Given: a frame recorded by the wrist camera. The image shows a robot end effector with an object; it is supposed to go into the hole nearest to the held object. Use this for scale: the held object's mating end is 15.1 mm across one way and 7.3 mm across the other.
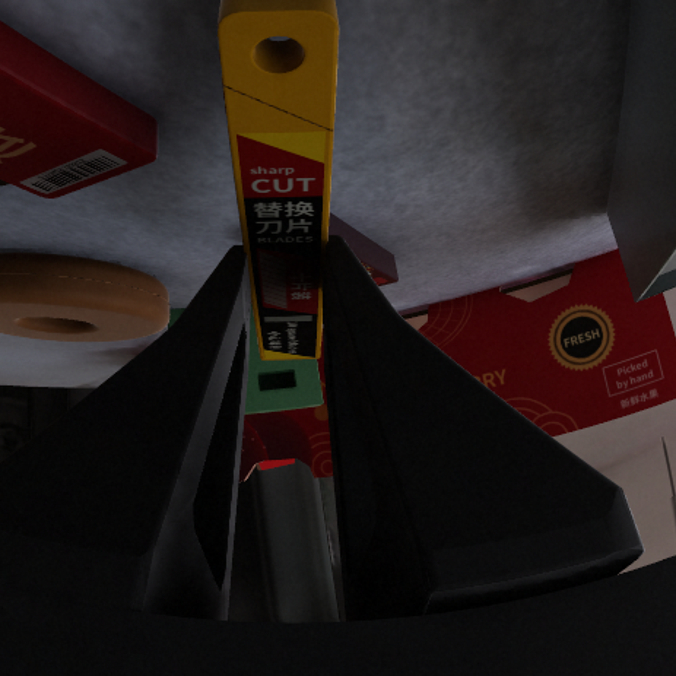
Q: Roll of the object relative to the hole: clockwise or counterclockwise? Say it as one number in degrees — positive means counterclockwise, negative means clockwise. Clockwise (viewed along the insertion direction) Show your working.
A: Across its leading end, its midline runs from (260, 348) to (319, 346)
Matched to the hole, that would run from (260, 351) to (319, 344)
So it's rolled about 6° clockwise
Final answer: -6
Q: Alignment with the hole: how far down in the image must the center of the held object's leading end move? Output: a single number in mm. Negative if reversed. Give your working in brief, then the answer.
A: Leading end at (289, 347), hole at (277, 380)
Gap along the axis ≈ 110.0 mm
Pushed straight in, it lands at (277, 381)
Its miss has a component of 1.5 px down in the image
Scale that way ≈ 2.22 px/mm
Offset = 1.5 / 2.22 = 0.7 mm
Final answer: -0.7
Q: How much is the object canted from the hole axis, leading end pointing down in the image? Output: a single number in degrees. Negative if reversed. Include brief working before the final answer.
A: Leading end at (289, 347)
50 mm back along its center line: (285, 244)
If it were straight, that would be at (304, 310)
The difference has a component of 67.2 px up in the image
At about 5.18 px/mm, that's 67.2 / 5.18 = 13.0 mm
Its rear end leans asin(13.0 / 50) = 15° that way, so its leading end points down in the image
Final answer: 15
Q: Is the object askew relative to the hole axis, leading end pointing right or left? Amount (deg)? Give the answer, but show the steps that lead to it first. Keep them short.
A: Leading end at (289, 347)
50 mm back along its center line: (285, 244)
If it were straight, that would be at (304, 310)
The difference has a component of 18.6 px left
At about 5.48 px/mm, that's 18.6 / 5.48 = 3.4 mm
Its rear end leans asin(3.4 / 50) = 4° that way, so its leading end points right
Final answer: 4 deg right
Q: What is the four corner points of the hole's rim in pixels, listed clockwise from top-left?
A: (257, 373), (294, 369), (296, 386), (259, 391)
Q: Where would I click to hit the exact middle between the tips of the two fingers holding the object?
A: (286, 263)
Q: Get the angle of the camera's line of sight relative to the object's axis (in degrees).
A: 23
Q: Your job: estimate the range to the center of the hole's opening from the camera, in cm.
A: 26.7 cm
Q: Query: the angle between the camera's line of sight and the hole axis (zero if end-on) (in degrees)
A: 5
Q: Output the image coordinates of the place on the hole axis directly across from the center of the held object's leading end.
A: (289, 345)
